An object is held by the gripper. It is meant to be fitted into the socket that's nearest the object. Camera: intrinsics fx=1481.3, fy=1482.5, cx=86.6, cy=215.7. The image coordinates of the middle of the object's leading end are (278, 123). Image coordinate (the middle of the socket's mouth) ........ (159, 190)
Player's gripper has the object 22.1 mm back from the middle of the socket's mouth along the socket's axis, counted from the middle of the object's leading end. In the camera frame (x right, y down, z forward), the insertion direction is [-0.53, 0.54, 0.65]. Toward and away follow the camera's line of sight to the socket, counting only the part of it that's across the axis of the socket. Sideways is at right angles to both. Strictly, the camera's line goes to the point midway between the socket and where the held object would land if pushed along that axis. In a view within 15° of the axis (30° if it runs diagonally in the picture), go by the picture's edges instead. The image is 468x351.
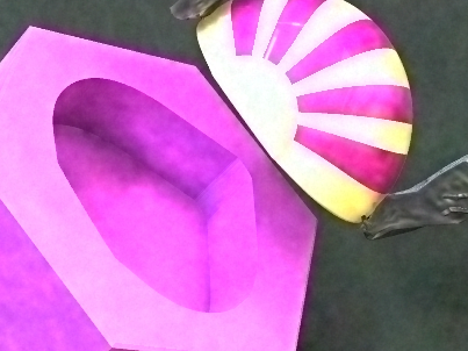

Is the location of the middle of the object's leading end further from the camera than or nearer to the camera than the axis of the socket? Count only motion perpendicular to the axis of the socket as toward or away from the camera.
Further
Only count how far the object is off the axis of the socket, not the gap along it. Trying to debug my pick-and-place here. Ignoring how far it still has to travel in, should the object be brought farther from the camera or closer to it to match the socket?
Closer
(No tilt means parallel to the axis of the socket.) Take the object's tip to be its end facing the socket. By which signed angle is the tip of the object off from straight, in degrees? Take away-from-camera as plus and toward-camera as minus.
-16°
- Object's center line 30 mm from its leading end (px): (383, 33)
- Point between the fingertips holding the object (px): (269, 127)
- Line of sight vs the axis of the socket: 52 degrees
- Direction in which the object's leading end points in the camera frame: [-0.68, 0.61, 0.41]
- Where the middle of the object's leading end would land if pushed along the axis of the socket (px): (219, 180)
